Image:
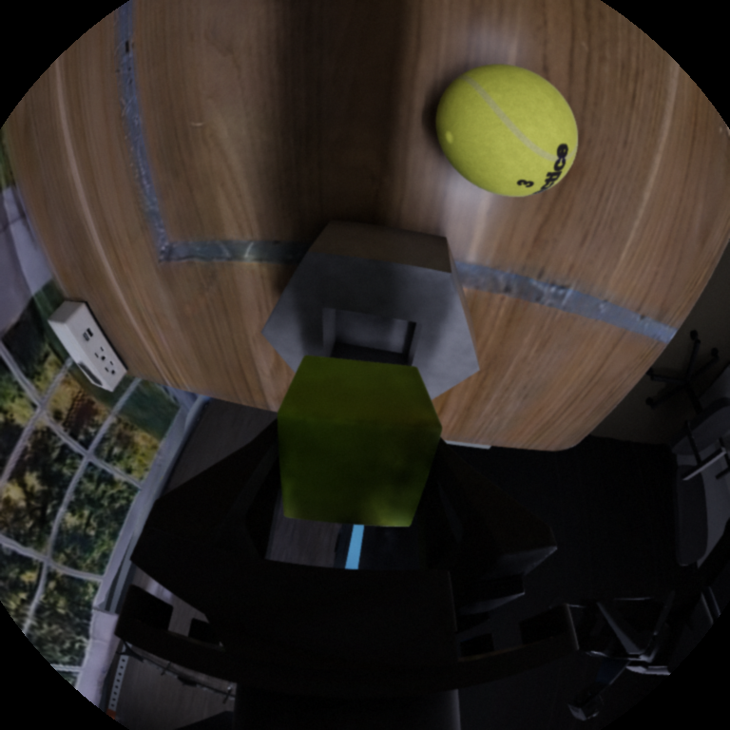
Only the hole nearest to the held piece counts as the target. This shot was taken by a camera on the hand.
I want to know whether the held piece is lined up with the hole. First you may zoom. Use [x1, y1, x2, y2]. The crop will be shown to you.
[190, 260, 510, 580]
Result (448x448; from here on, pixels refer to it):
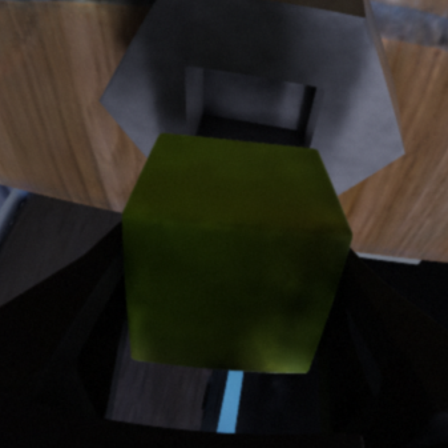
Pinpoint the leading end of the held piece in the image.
[231, 208]
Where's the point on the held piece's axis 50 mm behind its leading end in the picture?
[228, 301]
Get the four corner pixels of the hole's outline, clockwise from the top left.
[184, 65], [325, 88], [301, 177], [188, 157]
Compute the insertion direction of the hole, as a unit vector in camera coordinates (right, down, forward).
[0.16, -0.73, 0.67]
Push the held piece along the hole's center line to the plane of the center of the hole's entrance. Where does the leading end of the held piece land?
[249, 125]
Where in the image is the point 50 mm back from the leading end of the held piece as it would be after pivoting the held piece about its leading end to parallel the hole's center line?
[202, 335]
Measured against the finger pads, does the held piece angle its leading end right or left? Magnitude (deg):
0°
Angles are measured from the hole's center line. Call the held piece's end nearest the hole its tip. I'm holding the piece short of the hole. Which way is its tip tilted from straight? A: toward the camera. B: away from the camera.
B
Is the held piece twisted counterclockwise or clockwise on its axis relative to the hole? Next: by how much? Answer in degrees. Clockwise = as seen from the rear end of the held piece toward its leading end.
0°
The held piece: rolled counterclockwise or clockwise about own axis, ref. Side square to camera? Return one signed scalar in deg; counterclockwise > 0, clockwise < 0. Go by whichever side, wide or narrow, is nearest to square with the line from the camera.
-4
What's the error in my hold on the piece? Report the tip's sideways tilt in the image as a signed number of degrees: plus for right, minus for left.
-6°
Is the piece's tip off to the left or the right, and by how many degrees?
The left, 6°
